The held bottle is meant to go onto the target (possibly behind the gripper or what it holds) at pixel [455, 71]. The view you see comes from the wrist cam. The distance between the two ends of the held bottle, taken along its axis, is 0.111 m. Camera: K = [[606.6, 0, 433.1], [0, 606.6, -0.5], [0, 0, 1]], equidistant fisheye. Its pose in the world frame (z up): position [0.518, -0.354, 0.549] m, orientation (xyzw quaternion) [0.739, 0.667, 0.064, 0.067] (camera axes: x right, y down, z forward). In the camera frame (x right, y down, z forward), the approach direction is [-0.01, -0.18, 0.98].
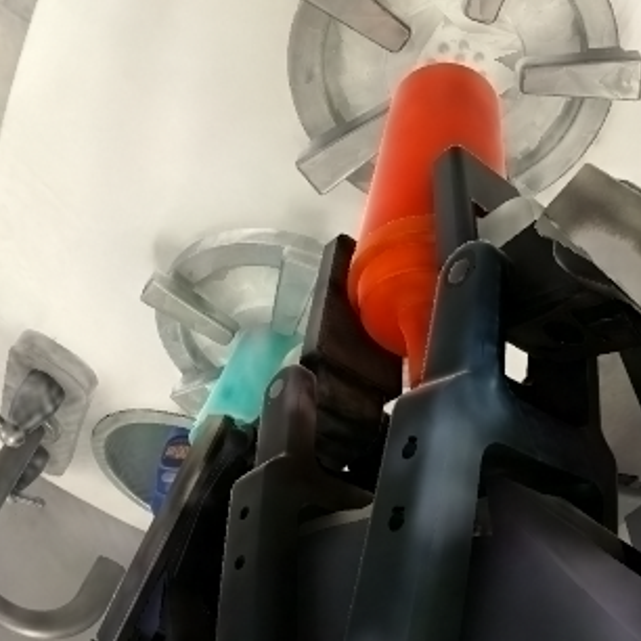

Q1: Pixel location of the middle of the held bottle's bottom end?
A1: [445, 111]
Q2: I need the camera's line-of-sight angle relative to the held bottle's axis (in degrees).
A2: 27°
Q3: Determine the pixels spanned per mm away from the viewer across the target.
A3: 2.5
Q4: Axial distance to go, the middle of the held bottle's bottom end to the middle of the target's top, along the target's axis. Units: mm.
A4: Hard to tell at this size: about 15 to 39 mm. A closer look would help.
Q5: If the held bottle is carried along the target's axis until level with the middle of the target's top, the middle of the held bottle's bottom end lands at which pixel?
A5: [443, 77]
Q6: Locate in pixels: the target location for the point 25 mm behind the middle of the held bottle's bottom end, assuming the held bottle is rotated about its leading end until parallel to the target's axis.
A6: [447, 142]
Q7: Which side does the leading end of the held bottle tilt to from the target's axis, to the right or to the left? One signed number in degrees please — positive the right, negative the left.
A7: +3
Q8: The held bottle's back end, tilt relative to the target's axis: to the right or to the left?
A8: Left
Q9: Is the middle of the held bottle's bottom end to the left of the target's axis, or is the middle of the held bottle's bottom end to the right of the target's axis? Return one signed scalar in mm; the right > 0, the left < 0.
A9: -5
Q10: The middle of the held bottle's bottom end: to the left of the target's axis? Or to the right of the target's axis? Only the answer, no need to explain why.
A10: Left
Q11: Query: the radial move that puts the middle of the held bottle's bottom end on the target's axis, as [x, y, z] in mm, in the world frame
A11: [-1.9, 5.1, 0.0]
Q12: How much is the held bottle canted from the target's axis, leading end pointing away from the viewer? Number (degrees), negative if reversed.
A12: -6
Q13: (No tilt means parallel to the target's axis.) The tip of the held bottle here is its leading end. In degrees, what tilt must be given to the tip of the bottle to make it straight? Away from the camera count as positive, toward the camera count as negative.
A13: +6°
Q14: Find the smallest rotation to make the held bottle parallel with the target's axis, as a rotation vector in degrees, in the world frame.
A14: [-3, -6, 0]
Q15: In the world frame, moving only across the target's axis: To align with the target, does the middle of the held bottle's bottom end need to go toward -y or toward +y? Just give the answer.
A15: +y
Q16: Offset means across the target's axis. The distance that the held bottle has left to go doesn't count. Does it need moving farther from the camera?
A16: No.
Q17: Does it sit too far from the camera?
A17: Yes.
